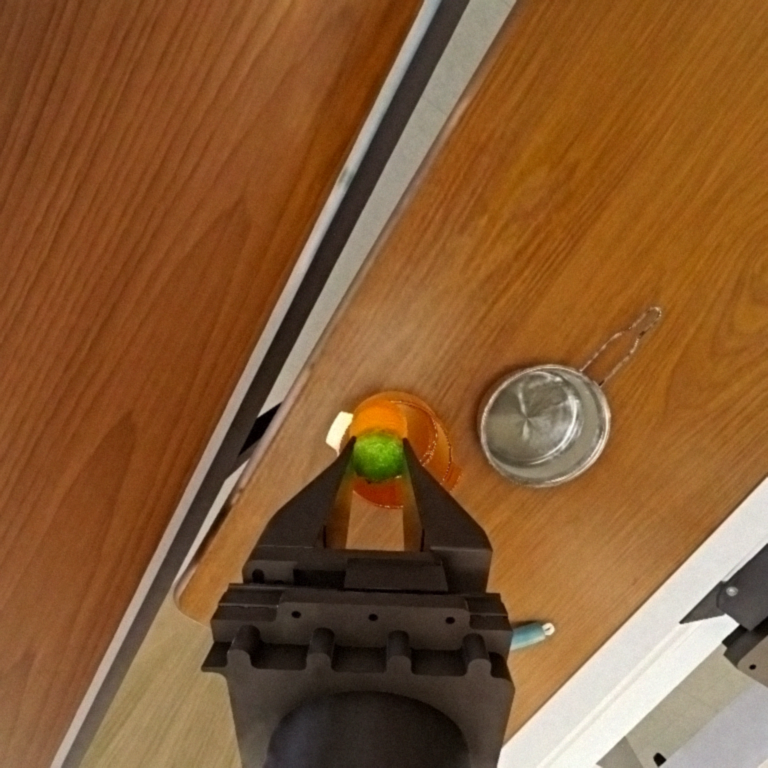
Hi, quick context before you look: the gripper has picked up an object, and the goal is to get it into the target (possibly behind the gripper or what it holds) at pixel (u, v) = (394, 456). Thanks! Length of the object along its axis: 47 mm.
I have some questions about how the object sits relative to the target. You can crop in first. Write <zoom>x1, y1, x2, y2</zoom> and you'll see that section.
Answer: <zoom>270, 250, 540, 520</zoom>
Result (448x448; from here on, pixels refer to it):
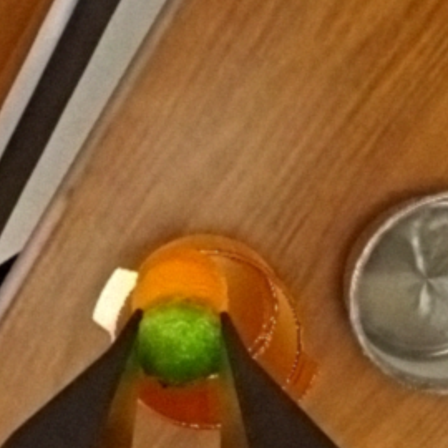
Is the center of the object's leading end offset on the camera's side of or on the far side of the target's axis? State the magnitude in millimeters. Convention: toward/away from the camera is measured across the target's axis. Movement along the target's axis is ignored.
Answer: 26.4 mm to the camera's side
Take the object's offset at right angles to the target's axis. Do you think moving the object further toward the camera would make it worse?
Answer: Yes
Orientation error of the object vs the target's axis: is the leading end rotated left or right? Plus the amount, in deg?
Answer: 0 degrees
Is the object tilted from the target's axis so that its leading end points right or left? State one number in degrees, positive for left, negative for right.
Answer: 0
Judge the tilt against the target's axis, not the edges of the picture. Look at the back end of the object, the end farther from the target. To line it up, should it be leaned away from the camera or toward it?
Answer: Toward it
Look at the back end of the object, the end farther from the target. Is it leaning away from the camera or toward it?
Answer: Away
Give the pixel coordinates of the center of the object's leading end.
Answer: x=181, y=288
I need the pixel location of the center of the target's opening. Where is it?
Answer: x=206, y=343
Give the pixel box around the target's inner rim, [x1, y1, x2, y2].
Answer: [115, 255, 297, 425]
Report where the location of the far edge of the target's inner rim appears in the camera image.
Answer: x=206, y=425
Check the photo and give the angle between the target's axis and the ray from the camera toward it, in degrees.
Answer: 25
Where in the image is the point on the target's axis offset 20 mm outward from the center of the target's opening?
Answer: x=208, y=365
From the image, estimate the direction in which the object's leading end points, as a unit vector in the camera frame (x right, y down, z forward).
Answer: [0.01, -0.31, 0.95]
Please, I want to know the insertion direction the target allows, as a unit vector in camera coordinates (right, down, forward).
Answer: [0.01, -0.18, 0.98]
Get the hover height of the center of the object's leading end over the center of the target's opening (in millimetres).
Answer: 4.8
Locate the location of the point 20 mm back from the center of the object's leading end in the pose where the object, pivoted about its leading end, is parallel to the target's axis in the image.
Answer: x=179, y=306
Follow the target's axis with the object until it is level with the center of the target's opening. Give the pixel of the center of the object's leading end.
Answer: x=181, y=284
